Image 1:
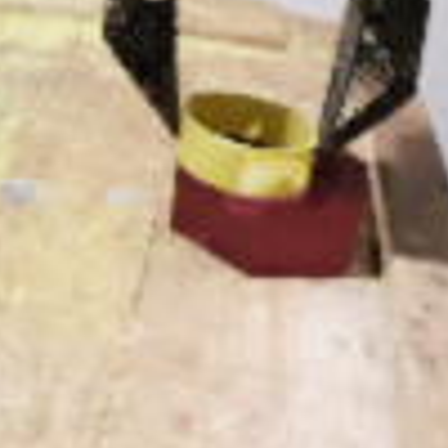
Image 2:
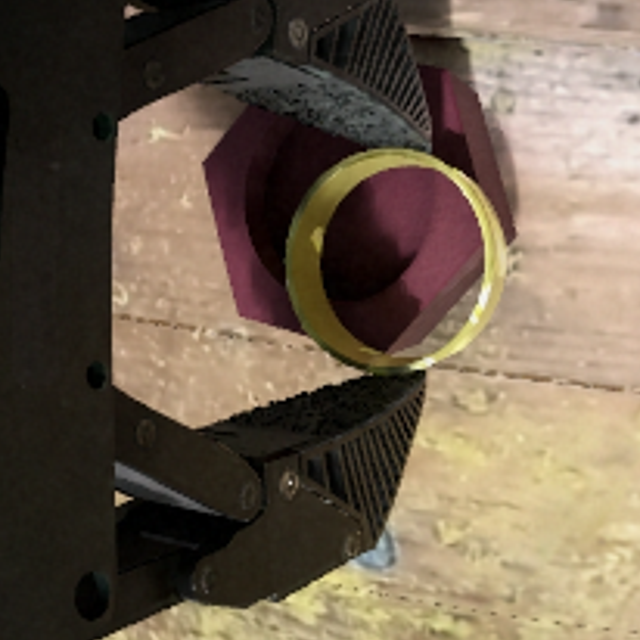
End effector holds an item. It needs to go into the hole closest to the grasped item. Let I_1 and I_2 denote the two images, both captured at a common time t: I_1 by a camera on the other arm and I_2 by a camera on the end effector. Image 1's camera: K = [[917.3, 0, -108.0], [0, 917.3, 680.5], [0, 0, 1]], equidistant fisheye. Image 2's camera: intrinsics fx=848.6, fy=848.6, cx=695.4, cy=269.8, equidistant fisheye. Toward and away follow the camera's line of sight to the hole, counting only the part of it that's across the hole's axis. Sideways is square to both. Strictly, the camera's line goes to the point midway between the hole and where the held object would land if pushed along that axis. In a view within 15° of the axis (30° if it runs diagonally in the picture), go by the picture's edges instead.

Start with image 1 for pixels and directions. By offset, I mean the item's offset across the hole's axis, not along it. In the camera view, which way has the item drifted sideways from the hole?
To the left
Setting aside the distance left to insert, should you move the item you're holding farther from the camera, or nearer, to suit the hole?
Farther
